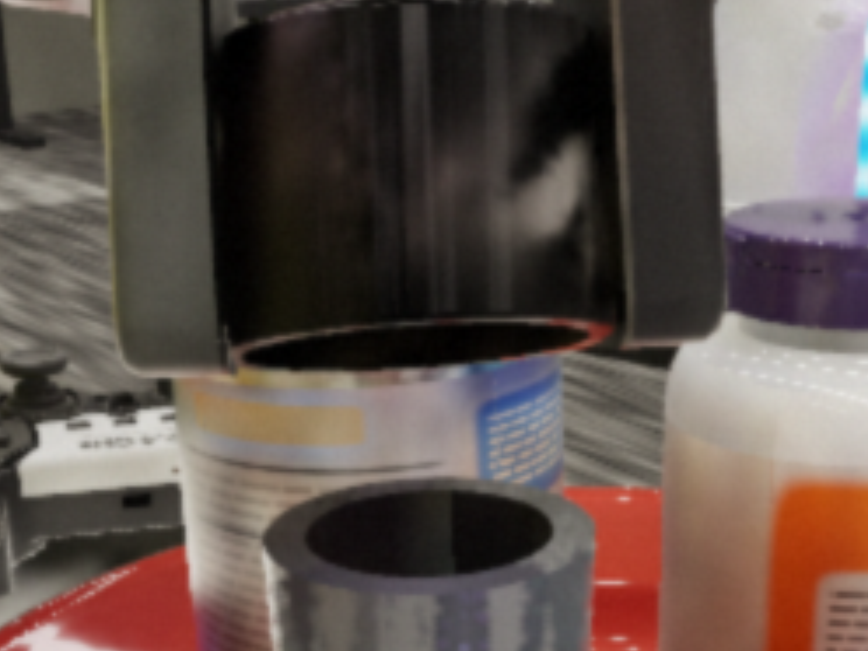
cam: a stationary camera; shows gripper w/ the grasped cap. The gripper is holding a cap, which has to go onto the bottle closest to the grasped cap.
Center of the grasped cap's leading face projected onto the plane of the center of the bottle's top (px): [421, 513]
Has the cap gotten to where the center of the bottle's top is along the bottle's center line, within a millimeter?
No
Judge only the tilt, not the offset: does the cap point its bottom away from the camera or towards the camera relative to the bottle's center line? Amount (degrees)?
21.3° towards
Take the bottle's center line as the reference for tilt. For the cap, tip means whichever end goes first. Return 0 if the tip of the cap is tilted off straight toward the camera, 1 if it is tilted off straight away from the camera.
0
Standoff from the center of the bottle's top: 12 mm
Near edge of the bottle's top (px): [431, 594]
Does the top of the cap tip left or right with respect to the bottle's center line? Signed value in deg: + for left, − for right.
1.6
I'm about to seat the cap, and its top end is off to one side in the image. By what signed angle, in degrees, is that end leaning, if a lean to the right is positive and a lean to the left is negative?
-1.6°
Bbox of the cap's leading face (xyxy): [213, 319, 618, 373]
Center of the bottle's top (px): [428, 530]
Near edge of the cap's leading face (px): [411, 323]
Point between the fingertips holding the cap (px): [412, 357]
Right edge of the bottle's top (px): [596, 524]
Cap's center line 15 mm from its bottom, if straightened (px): [406, 121]
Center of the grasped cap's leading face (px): [415, 349]
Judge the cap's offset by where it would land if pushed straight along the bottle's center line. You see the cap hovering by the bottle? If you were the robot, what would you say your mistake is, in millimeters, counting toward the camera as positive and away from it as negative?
-3 mm
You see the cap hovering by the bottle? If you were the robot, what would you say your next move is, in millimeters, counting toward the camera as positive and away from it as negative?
+3 mm
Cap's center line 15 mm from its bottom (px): [401, 125]
